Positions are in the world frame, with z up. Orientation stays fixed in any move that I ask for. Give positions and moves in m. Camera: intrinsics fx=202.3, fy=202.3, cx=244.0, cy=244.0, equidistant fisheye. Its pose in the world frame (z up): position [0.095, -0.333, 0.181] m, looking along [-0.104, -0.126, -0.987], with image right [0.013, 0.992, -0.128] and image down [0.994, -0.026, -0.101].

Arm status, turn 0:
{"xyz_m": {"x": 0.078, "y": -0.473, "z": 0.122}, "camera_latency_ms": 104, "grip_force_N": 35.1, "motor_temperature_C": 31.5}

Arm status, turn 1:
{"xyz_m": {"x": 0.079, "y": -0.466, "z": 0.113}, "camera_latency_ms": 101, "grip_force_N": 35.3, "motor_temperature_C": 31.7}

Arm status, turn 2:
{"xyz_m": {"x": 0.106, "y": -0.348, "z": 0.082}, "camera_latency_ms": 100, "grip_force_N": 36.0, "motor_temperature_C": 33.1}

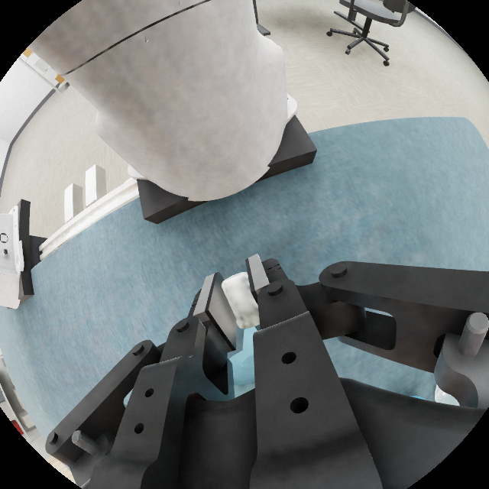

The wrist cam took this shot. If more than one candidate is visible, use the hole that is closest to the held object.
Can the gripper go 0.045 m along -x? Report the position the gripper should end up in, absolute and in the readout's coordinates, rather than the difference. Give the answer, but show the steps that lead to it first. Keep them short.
Now at {"x": 0.106, "y": -0.348, "z": 0.082}
Move by {"x": -0.045, "y": 0.000, "z": 0.000}
x: 0.106 - 0.045 = 0.061
y: -0.348 + 0.000 = -0.348
z: 0.082 + 0.000 = 0.082
Answer: {"x": 0.061, "y": -0.348, "z": 0.082}

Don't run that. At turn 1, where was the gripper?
{"x": 0.079, "y": -0.466, "z": 0.113}
